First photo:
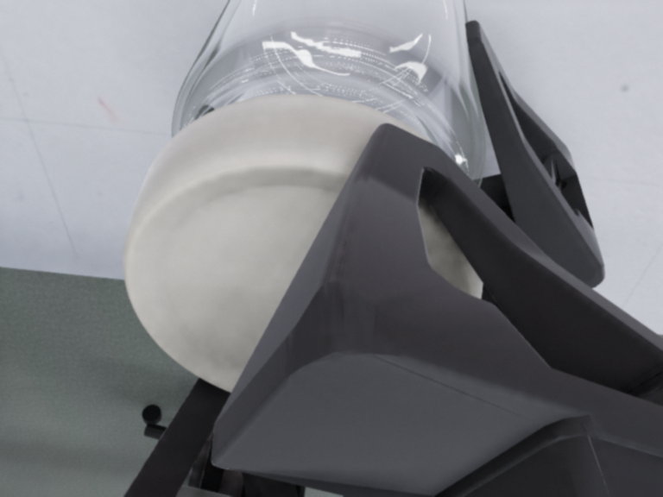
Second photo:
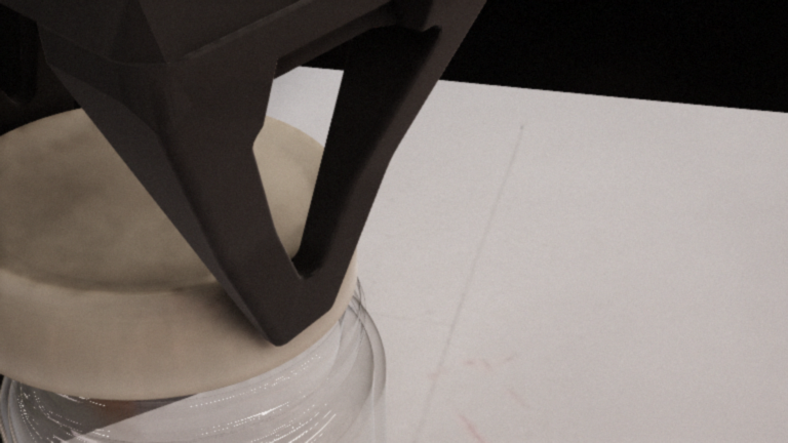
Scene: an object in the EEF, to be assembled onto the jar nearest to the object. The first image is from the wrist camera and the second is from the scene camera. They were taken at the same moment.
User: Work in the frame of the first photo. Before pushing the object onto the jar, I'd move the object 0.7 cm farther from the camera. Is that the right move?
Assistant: No. That move goes the wrong way. Swing the object's back end 5 deg farther from the camera, pivoting on its leading end. Move the object 0.7 cm closer to the camera. Then push it straight on.
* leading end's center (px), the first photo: [308, 251]
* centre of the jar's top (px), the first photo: [317, 216]
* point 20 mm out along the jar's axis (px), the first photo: [307, 277]
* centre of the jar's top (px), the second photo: [188, 292]
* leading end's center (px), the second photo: [159, 262]
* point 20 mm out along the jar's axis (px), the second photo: [176, 210]
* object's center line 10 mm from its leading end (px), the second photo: [156, 222]
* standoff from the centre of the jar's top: 0.6 cm
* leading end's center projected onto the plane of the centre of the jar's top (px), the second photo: [162, 284]
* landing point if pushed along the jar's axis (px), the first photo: [311, 235]

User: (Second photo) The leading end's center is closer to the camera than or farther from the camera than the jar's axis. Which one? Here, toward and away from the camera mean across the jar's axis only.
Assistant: farther

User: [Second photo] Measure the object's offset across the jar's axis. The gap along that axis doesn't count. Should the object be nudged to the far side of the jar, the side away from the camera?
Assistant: No
